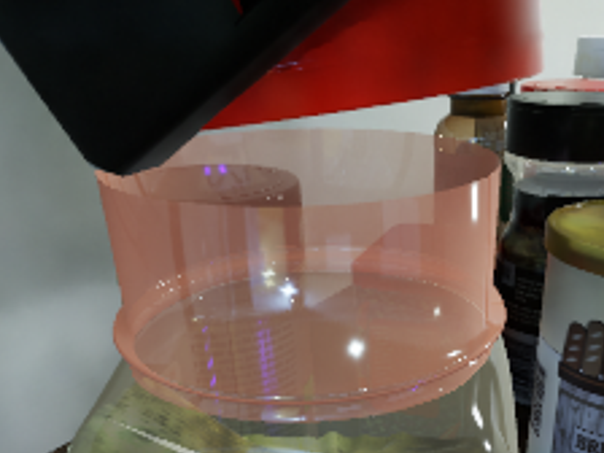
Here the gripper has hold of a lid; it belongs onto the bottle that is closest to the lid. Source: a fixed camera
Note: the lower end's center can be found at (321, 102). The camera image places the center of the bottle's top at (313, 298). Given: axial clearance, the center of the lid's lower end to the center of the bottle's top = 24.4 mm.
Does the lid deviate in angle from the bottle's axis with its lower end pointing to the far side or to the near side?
Near side

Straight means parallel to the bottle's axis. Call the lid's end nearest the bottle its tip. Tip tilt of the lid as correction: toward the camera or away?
As correction, the tip should be tilted 4° away from the camera.

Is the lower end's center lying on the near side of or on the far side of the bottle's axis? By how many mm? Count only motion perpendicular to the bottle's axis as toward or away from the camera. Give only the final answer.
Far side, 4.7 mm

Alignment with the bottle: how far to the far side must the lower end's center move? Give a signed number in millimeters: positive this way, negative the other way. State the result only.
-4.7
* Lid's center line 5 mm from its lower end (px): (313, 58)
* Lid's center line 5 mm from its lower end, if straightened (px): (318, 58)
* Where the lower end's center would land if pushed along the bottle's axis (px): (330, 285)
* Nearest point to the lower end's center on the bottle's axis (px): (300, 107)
